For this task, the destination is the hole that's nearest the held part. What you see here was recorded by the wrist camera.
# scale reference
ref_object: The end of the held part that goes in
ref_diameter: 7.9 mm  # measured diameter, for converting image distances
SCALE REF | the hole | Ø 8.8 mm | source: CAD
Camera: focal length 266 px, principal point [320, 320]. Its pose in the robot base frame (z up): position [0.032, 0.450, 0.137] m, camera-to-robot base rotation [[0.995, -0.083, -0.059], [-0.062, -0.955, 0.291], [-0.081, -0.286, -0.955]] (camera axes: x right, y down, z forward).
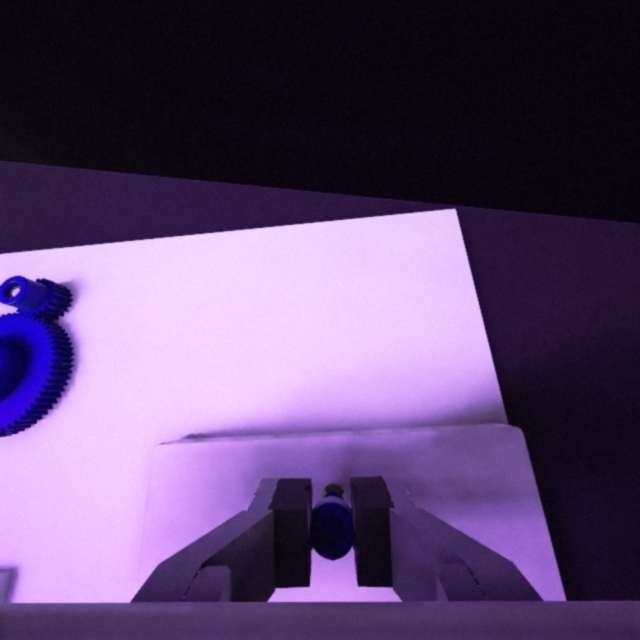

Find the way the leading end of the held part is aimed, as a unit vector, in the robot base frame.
[-0.02, -0.11, -0.99]
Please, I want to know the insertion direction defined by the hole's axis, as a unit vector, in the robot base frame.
[0.00, 0.00, -1.00]
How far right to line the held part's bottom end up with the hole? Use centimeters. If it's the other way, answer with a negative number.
0.0
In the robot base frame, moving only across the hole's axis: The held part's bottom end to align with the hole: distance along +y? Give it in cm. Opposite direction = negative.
0.0
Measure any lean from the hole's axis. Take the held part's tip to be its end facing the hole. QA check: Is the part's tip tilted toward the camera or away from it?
The tip is tilted 6.2° away from the camera.
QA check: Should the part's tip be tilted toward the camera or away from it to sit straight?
The tip should be tilted 6.2° toward the camera.
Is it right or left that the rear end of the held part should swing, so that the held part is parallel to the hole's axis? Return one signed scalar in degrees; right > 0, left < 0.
-0.2
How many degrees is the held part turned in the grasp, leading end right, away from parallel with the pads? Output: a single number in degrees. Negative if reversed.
1.4
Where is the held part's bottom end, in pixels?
[333, 503]
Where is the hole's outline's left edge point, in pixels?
[322, 495]
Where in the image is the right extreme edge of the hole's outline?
[345, 498]
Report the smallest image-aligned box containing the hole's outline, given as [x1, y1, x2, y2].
[322, 483, 345, 510]
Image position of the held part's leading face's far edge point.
[332, 517]
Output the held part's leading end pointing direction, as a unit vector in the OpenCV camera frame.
[0.07, 0.39, 0.92]
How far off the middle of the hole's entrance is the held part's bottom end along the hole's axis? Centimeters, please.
0.6 cm
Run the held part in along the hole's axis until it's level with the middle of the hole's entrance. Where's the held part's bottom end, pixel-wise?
[334, 497]
